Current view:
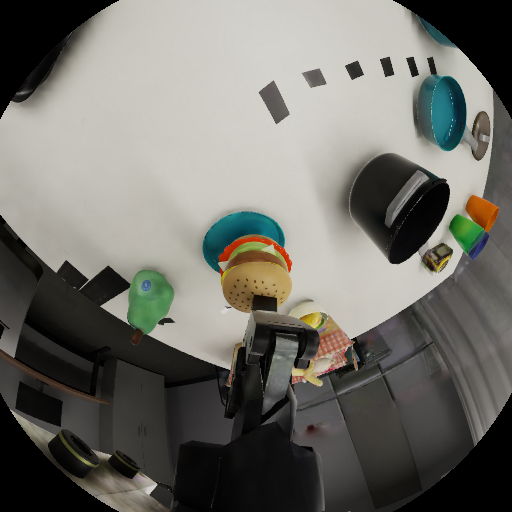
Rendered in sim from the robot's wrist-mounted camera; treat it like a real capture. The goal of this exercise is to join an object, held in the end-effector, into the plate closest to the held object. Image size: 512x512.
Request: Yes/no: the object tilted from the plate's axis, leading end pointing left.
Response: No
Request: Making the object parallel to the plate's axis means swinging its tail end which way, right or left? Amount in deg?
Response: Right, 8.1°
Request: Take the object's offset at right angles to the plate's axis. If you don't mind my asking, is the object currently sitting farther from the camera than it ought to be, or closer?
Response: farther
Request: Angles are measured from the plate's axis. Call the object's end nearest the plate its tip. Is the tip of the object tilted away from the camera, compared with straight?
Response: Yes
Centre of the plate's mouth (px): [244, 248]
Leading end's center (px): [254, 259]
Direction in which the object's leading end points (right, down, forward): [-0.03, -0.61, 0.79]
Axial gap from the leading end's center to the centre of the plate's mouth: 14.5 mm
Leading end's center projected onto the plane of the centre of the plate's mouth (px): [252, 251]
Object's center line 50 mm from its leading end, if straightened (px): [263, 293]
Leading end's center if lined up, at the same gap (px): [246, 257]
